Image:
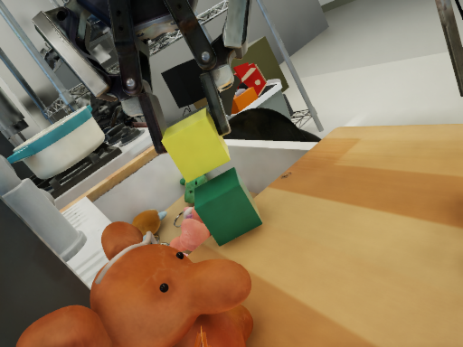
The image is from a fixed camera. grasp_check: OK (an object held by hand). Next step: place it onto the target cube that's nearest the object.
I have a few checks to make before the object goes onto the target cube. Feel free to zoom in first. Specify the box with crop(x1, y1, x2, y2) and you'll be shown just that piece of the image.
crop(150, 90, 270, 210)
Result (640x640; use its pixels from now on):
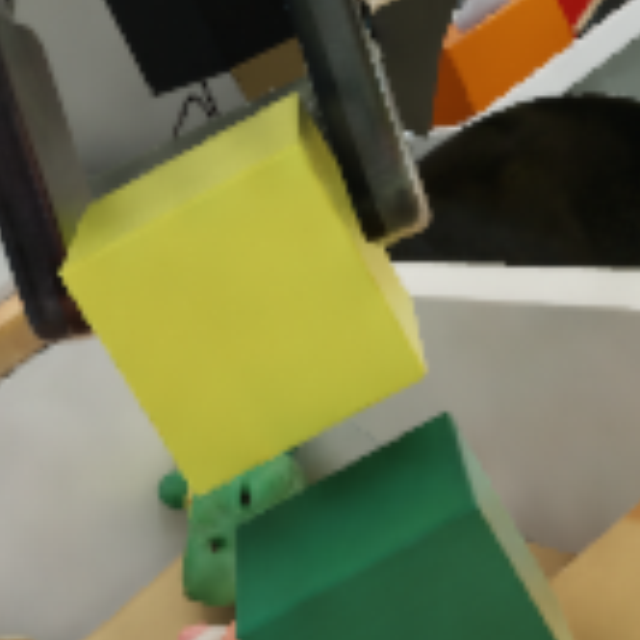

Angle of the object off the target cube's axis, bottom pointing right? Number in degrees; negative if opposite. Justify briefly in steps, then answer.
Bottom at (310, 395)
20 mm back along its center line: (225, 249)
If it were straight, that would be at (222, 251)
The difference has a component of 3.2 px right
At about 8.85 px/mm, that's 3.2 / 8.85 = 0.4 mm
Its top leans asin(0.4 / 20) = 1° that way, so its bottom points left
So: -1

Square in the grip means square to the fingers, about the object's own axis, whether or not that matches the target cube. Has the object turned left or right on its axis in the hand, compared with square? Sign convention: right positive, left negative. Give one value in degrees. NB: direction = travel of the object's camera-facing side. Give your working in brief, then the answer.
Across its bottom, its midline runs from (202, 453) to (421, 337)
Square in the fingers, that would run from (202, 451) to (421, 339)
So it's rolled about 2° right
So: 2

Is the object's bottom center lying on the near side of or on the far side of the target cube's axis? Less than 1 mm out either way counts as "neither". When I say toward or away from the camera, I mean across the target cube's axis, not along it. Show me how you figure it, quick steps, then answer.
Bottom at (310, 395), target cube at (346, 515)
Gap along the axis ≈ 8.3 mm
Pushed straight on, it lands at (346, 453)
Its miss has a component of 52.9 px to the far side
Scale that way ≈ 3.09 px/mm
Offset = 52.9 / 3.09 = 17.1 mm
So: Far side

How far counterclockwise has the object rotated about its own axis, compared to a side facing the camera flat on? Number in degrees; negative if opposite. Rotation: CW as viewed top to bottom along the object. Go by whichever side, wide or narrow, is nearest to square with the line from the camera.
-9
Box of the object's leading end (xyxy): [197, 302, 429, 499]
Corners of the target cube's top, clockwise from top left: (231, 526), (448, 406), (477, 503), (231, 638)
